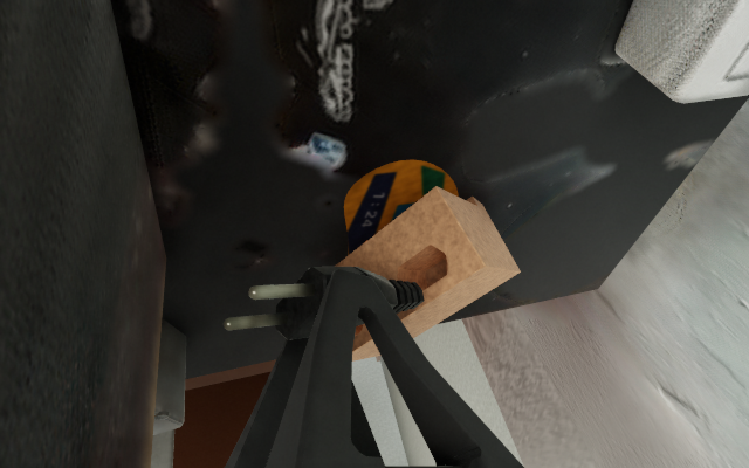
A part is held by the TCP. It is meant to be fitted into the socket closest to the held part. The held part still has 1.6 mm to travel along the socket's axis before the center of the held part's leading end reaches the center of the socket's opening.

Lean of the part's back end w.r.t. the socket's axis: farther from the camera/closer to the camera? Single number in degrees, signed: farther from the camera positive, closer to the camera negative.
+12

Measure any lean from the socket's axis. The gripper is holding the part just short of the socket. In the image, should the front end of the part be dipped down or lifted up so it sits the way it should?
down

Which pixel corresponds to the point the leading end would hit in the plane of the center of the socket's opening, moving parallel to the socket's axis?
(416, 295)

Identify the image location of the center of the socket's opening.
(421, 271)

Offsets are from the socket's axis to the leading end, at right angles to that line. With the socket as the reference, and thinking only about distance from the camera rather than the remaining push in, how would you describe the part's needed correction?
Closer to the camera

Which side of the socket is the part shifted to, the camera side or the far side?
The far side, 2.1 mm.

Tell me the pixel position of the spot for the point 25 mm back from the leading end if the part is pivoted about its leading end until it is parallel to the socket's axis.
(382, 295)

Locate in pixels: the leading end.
(414, 295)

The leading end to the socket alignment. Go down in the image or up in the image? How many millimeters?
10.5 mm up

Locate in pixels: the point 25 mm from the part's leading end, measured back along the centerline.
(371, 298)

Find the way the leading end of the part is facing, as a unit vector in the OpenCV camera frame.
[0.72, 0.05, 0.69]
